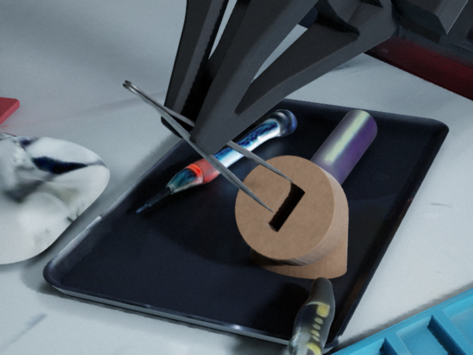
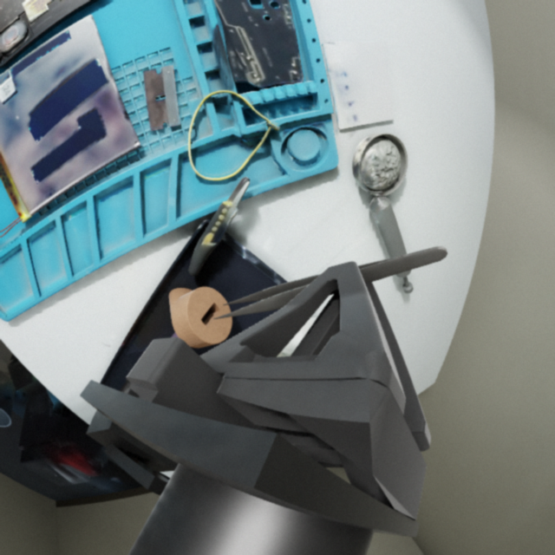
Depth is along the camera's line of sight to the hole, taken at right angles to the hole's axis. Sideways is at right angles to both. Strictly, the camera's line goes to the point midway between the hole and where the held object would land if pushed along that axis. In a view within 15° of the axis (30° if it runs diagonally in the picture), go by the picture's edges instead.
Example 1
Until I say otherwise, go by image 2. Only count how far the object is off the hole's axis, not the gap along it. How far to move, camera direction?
4 mm away from the camera.

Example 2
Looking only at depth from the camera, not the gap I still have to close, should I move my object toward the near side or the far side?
Toward the far side.

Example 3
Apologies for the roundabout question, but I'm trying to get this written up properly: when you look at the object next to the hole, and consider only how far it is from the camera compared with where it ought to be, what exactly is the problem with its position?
It's too close to the camera

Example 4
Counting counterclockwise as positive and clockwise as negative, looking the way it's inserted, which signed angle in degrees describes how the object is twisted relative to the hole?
3°

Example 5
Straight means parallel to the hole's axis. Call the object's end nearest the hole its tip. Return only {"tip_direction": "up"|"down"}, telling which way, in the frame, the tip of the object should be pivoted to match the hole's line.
{"tip_direction": "down"}

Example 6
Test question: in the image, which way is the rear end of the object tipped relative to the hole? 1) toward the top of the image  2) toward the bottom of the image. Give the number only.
2

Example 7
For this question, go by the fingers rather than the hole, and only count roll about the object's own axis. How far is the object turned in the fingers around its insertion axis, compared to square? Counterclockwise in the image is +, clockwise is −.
-3°

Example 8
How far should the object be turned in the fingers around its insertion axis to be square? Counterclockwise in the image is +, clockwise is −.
3°

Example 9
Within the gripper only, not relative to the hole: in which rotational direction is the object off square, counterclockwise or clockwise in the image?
Clockwise
